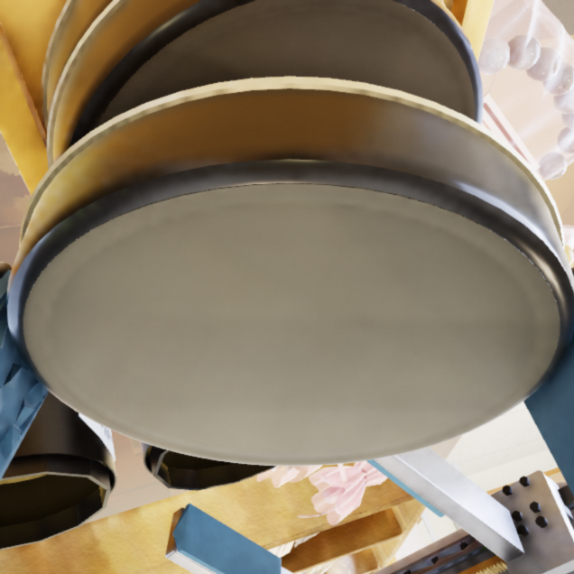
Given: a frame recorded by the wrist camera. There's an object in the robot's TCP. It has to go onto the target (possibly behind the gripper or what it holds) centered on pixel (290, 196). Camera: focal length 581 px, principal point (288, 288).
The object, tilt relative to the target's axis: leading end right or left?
Right
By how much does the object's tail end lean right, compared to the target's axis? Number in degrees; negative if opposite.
-18
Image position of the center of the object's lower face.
(291, 303)
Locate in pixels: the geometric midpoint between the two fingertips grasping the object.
(290, 328)
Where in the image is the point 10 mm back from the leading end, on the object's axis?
(290, 369)
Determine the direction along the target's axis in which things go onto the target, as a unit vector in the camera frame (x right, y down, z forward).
[-0.31, -0.75, 0.58]
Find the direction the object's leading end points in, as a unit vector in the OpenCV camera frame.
[0.01, -0.79, 0.61]
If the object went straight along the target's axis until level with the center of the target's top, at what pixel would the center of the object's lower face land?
(251, 208)
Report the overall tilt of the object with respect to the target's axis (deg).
19°
